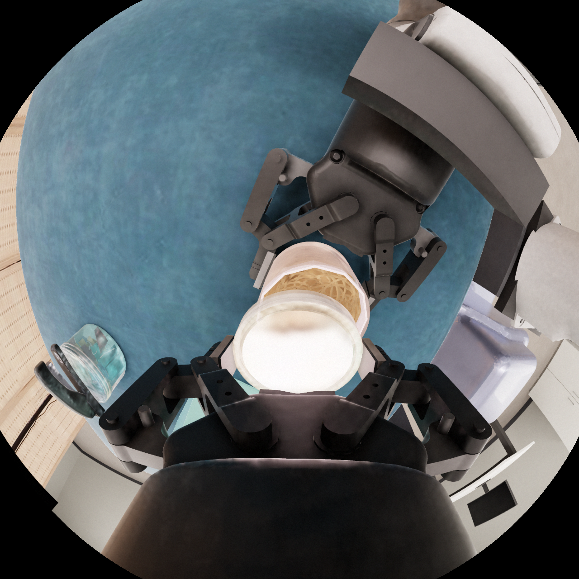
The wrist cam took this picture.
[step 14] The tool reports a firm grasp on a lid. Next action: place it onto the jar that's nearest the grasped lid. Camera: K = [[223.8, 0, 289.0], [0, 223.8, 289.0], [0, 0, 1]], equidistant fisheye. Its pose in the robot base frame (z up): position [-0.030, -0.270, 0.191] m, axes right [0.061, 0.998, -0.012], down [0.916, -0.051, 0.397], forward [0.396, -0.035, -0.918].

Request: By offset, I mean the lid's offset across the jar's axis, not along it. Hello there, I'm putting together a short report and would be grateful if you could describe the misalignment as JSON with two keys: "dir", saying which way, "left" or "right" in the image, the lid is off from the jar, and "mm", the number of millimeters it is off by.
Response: {"dir": "left", "mm": 10.5}
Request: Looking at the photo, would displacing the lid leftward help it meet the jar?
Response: No
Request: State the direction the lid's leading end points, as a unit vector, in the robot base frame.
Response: [0.00, 0.03, -1.00]
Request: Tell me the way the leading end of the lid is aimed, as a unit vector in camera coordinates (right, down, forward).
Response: [0.04, -0.40, 0.92]
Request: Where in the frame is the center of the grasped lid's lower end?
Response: (297, 345)
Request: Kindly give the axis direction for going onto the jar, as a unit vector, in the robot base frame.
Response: [0.00, 0.00, -1.00]
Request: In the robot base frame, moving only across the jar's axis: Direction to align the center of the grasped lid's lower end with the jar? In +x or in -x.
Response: -x
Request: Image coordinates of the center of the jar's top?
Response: (311, 320)
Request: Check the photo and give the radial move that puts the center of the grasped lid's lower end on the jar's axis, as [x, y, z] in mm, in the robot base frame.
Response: [-16.0, 9.9, 0.0]
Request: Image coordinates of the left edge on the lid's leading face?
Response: (238, 347)
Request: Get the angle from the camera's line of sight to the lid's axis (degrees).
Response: 38°
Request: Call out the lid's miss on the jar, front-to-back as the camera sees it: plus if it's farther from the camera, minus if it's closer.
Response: +15.6 mm
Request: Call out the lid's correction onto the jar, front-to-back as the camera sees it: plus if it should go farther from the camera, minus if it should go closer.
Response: -15.6 mm
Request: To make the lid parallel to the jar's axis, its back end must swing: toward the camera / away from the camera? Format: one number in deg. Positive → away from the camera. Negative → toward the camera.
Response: 0
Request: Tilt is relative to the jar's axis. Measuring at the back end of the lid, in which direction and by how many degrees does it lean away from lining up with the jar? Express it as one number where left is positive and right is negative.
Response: +2°
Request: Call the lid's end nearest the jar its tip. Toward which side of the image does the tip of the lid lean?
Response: Right
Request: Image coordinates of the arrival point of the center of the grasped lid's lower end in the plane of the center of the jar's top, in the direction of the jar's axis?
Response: (297, 340)
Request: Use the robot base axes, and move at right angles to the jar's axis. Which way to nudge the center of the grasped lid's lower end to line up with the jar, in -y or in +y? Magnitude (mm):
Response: +y, 9.9 mm
